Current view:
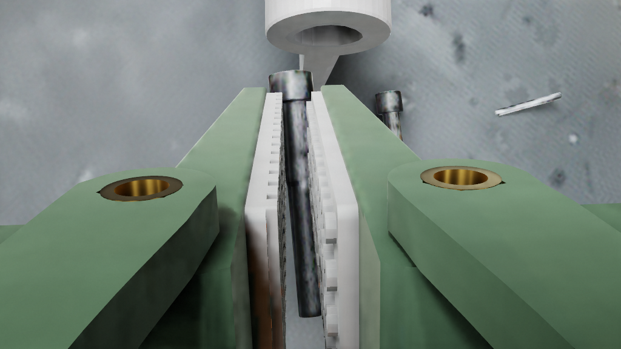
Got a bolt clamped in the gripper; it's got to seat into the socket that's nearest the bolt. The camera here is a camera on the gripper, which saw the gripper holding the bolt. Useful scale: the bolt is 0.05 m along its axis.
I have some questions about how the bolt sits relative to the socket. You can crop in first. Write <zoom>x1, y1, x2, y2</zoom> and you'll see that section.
<zoom>160, 0, 420, 260</zoom>
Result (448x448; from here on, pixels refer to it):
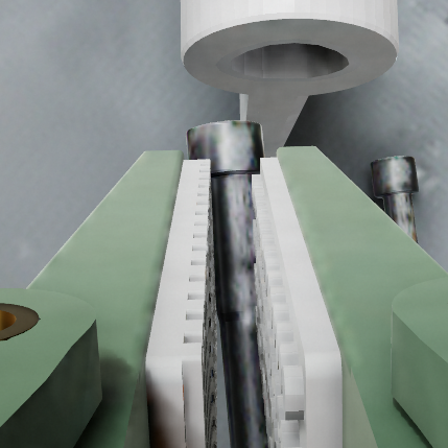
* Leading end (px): x=223, y=125
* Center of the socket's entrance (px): x=289, y=61
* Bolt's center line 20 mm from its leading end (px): x=239, y=290
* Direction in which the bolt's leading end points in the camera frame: [-0.10, -0.99, 0.06]
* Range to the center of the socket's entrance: 13.2 cm
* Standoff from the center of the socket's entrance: 7.9 mm
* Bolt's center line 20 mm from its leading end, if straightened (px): x=226, y=289
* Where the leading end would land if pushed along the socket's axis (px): x=222, y=62

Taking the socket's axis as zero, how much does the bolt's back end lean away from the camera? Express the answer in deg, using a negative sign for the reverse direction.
4.7

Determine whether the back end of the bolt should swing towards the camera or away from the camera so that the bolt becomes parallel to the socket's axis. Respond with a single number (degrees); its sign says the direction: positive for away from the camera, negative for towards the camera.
-4.7

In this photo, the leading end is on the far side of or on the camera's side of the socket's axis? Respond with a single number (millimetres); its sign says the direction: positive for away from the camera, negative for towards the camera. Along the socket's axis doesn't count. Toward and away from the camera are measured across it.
-0.1

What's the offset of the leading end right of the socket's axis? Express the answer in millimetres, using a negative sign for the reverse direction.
-8.1

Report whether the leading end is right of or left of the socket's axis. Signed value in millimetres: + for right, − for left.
-8.1

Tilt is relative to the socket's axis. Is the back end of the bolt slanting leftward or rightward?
It slants rightward.
